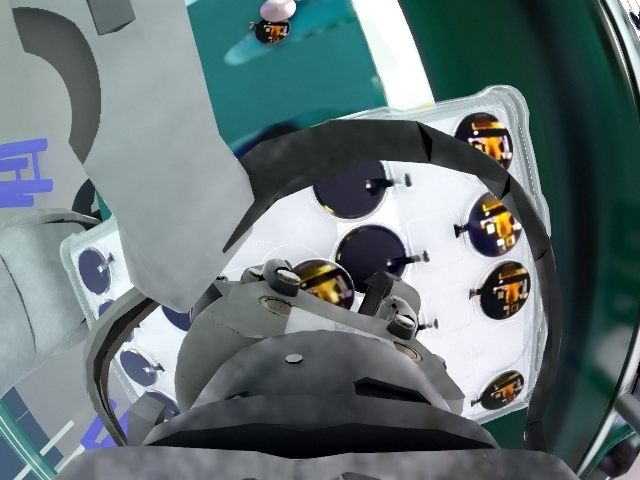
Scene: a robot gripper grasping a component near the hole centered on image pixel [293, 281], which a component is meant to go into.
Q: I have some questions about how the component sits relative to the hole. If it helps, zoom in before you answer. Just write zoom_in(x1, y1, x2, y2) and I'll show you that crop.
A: zoom_in(200, 180, 420, 400)
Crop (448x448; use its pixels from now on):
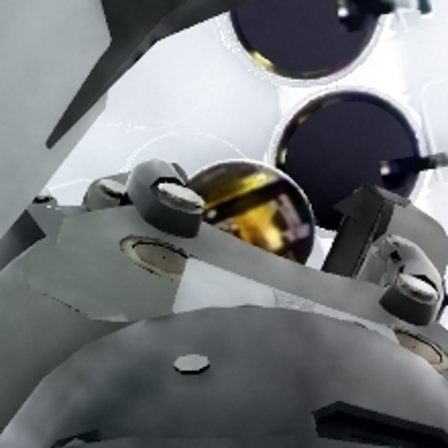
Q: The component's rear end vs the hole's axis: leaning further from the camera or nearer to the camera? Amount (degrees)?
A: 1° further
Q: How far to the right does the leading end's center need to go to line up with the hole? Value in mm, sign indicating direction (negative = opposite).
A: -17.5
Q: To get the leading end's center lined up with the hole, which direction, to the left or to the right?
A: Left
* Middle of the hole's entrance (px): [189, 207]
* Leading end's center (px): [241, 228]
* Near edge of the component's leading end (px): [265, 163]
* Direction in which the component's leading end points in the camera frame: [0.11, -0.23, 0.97]
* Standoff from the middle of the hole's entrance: 4.0 mm
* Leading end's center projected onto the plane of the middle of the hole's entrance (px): [242, 223]
